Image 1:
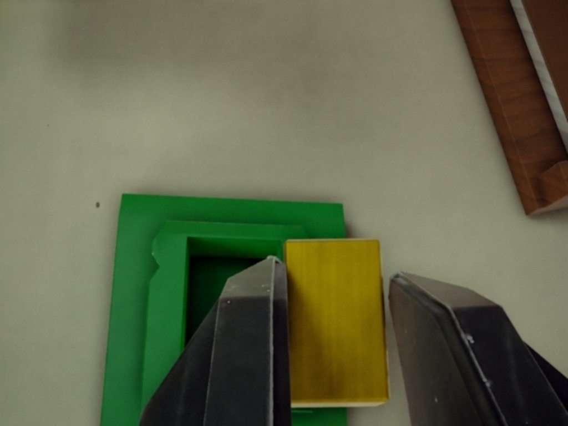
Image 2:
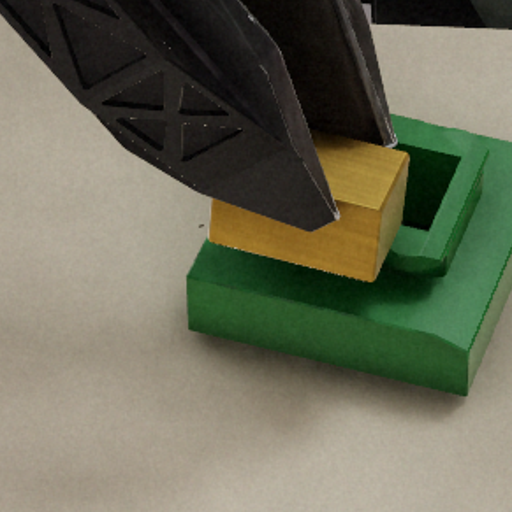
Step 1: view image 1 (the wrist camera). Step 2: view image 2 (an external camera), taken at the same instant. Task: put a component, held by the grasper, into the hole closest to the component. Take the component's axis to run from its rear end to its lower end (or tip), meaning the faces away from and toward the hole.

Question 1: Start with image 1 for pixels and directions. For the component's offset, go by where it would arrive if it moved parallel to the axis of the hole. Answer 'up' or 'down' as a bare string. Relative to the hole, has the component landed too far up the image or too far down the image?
down
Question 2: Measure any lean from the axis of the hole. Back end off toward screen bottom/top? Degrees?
Toward screen top, 2.5°
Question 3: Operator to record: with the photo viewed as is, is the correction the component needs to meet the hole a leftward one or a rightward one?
Leftward
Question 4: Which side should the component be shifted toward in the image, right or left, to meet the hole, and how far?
Left, 17 mm
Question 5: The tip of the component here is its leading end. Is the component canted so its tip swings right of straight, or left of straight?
Right
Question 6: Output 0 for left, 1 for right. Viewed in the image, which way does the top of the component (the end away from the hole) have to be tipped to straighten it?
1
